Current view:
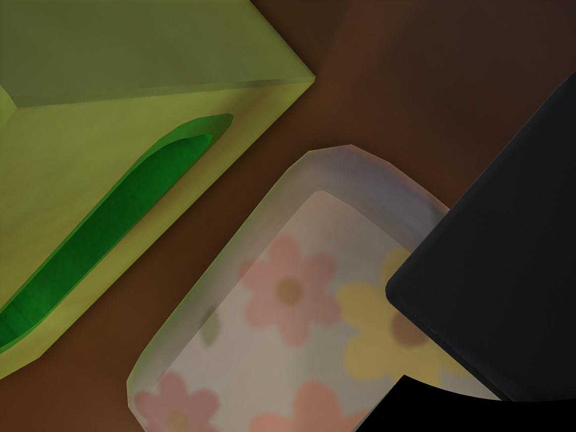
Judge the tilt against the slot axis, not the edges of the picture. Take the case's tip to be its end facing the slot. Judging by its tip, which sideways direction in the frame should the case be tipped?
Right
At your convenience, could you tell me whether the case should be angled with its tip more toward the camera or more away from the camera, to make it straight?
Toward
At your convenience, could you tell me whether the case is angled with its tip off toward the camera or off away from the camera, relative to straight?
Away
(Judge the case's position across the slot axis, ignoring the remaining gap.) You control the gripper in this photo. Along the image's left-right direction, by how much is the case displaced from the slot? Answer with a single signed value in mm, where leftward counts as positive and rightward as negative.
-16 mm
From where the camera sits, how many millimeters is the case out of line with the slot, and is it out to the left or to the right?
16 mm, to the right
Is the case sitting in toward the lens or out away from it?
in
